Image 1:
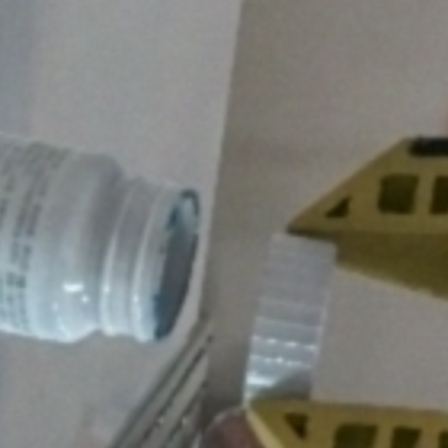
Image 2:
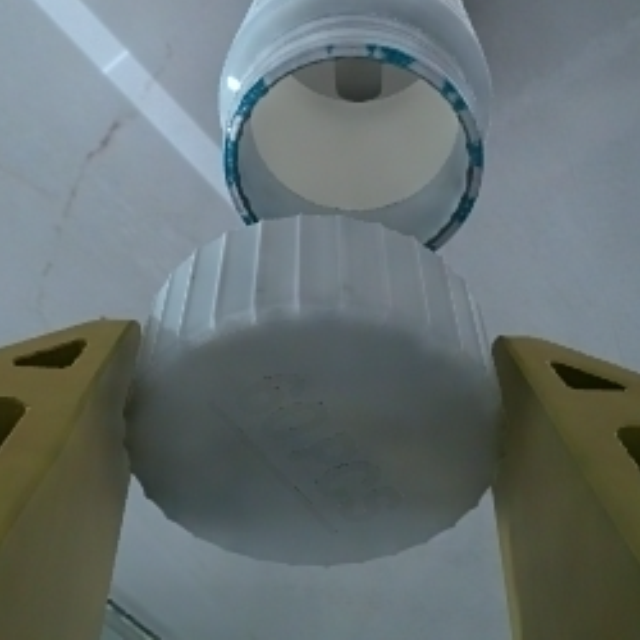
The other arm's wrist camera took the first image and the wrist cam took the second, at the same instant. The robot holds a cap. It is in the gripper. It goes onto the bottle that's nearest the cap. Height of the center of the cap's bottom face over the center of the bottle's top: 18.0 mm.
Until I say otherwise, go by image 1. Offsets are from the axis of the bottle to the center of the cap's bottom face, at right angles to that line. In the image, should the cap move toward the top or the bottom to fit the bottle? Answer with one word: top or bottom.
top

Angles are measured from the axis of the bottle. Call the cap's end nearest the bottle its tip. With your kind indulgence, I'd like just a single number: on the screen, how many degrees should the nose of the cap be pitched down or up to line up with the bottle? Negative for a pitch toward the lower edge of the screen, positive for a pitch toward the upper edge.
+1.8°

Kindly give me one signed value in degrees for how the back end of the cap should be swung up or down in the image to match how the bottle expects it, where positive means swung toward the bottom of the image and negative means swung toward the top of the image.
+1.8°

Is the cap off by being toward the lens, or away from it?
Away from the lens, 14.2 mm.

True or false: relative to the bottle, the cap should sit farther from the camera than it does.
False

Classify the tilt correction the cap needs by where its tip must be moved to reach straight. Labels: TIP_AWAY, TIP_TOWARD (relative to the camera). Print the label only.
TIP_AWAY

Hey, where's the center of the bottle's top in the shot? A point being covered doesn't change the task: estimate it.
(179, 265)

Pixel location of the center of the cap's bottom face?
(258, 319)

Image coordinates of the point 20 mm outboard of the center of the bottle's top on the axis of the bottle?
(266, 282)

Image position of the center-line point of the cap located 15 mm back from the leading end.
(321, 329)

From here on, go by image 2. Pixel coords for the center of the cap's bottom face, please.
(314, 351)

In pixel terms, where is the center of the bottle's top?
(352, 169)

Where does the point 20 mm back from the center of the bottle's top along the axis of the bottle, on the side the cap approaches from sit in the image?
(349, 250)

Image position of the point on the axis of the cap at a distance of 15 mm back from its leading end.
(314, 453)

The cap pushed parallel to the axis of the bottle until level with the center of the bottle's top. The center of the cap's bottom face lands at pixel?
(322, 268)

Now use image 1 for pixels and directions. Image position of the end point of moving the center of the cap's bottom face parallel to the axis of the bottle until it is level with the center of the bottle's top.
(183, 304)
